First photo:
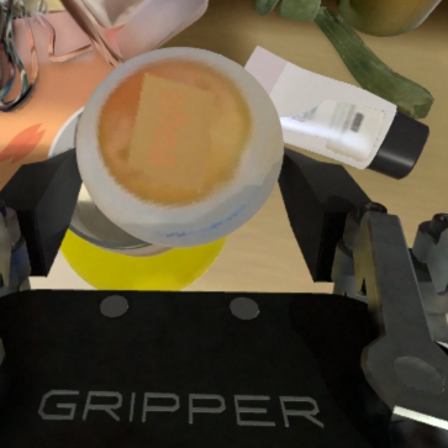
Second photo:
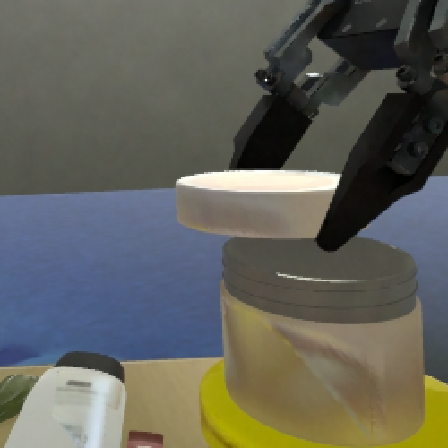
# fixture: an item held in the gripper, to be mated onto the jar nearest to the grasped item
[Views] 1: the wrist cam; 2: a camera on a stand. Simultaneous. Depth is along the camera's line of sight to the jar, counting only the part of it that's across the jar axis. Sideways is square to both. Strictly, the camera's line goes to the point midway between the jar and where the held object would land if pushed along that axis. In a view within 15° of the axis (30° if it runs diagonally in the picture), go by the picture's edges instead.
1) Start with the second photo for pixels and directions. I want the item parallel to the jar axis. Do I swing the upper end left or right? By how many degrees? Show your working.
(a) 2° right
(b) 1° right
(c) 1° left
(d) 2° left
Bottom at [268, 220]
10 mm back along its center line: [267, 195]
If it were straight, that would be at [267, 195]
The difference has a component of 0.8 px left
At about 2.78 px/mm, that's 0.8 / 2.78 = 0.3 mm
Its upper end leans asin(0.3 / 10) = 2° that way, so its bottom points right
Answer: a
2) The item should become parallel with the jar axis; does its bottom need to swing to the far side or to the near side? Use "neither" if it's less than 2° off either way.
far side
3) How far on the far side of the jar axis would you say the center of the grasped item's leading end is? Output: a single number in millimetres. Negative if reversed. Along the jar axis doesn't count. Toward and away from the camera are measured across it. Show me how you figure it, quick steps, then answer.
The second photo: bottom at [268, 220], jar at [313, 252]
The first photo: bottom at [178, 151], jar at [121, 166]
Let g be the gap along the axis, d the offset away from the second photo's camera, and s the offset to the right in the second photo
s ≈ -14.7 mm
In the second photo it looks 11.0 mm out along the axis: 0.96 g + 0.28 d + 0.01 s = 11.0
In the first photo it looks -8.9 mm out along the axis: 0.33 g - 0.89 d - 0.3 s = -8.9
Solving: g = 6.5 mm, d = 17.4 mm
Answer: 17.4
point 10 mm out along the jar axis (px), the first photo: [116, 158]
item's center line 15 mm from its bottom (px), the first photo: [178, 138]
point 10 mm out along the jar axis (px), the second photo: [312, 225]
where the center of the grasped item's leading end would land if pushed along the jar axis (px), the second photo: [269, 236]
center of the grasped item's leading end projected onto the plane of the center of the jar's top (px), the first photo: [179, 156]
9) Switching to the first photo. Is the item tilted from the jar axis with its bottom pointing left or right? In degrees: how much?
left, 3°
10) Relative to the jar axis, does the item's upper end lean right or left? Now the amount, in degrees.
right, 3°
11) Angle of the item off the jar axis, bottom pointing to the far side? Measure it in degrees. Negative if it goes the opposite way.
3
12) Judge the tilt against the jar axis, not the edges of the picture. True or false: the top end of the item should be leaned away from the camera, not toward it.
True
